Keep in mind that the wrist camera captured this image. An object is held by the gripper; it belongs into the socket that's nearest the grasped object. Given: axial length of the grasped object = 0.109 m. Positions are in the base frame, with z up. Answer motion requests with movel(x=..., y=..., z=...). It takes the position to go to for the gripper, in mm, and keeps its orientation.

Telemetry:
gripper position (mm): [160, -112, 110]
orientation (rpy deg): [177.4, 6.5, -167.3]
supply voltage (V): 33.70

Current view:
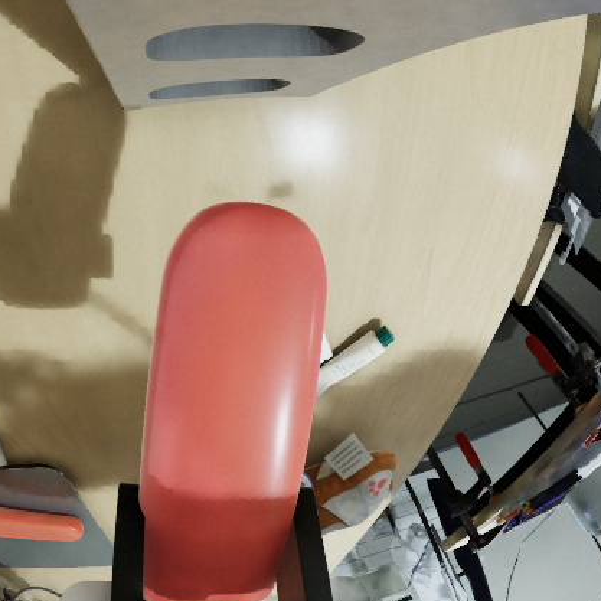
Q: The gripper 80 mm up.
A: movel(x=160, y=-112, z=190)
